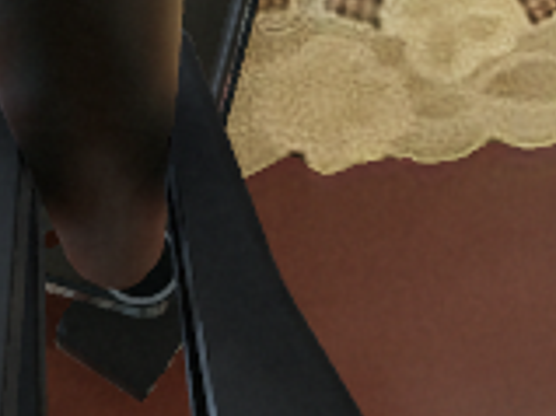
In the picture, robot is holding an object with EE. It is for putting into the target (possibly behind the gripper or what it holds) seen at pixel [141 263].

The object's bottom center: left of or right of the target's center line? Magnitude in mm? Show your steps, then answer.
Bottom at [116, 253], target at [141, 263]
Gap along the axis ≈ 29.3 mm
Pushed straight in, it lands at [121, 274]
Its miss has a component of 20.0 px left
Scale that way ≈ 4.88 px/mm
Offset = 20.0 / 4.88 = 4.1 mm
So: Left, 4.1 mm

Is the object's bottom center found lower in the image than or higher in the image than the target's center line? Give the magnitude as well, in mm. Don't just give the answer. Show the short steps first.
Bottom at [116, 253], target at [141, 263]
Gap along the axis ≈ 29.3 mm
Pushed straight in, it lands at [121, 274]
Its miss has a component of 9.9 px down in the image
Scale that way ≈ 4.77 px/mm
Offset = 9.9 / 4.77 = 2.1 mm
So: Lower, 2.1 mm

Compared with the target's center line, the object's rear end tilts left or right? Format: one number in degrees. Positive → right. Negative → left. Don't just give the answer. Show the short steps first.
Bottom at [116, 253]
50 mm back along its center line: [107, 197]
If it were straight, that would be at [103, 199]
The difference has a component of 3.9 px right
At about 7.24 px/mm, that's 3.9 / 7.24 = 0.5 mm
Its rear end leans asin(0.5 / 50) = 1° that way, so its bottom points left
So: 1
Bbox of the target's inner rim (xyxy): [107, 230, 175, 296]
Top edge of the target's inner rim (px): [140, 230]
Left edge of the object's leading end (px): [78, 254]
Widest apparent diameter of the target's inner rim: 68 px
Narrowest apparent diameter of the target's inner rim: 66 px
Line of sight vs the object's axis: 9 deg
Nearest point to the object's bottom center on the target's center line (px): [138, 240]
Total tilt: 1 deg
